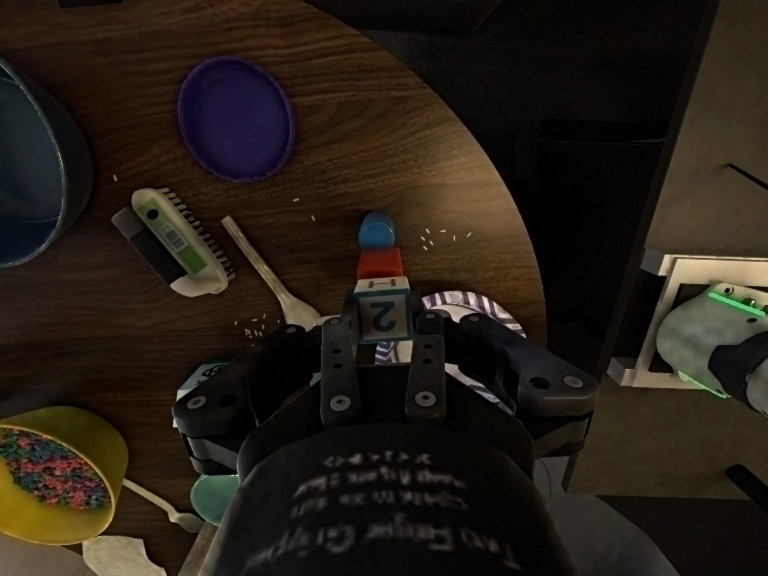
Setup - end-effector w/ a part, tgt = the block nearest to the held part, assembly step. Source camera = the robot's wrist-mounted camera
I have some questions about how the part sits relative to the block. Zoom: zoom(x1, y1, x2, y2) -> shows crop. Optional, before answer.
zoom(340, 240, 440, 340)
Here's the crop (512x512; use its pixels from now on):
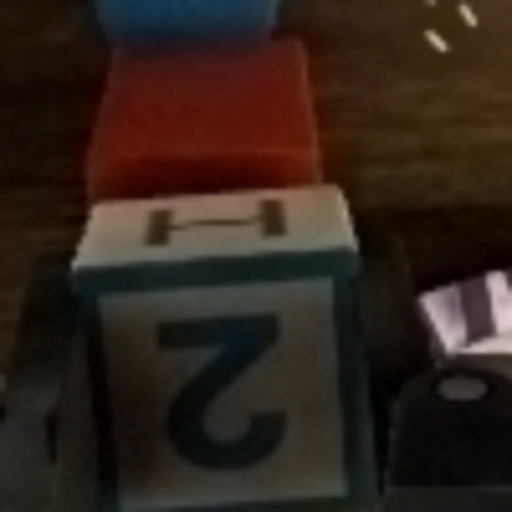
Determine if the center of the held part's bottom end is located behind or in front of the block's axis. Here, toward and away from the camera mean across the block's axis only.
behind
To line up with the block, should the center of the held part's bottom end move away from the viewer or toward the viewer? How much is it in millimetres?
toward, 2.7 mm
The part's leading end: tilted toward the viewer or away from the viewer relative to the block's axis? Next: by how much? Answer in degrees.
away, 6°
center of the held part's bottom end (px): (226, 311)
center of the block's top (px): (208, 264)
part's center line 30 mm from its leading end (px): (225, 394)
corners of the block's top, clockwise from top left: (82, 159), (320, 147), (328, 364), (101, 375)
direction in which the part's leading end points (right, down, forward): [0.00, -0.26, 0.97]
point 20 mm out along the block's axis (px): (205, 325)
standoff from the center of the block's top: 9.1 mm
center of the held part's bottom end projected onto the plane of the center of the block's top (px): (226, 284)
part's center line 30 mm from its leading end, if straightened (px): (225, 419)
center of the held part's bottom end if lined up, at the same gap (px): (207, 291)
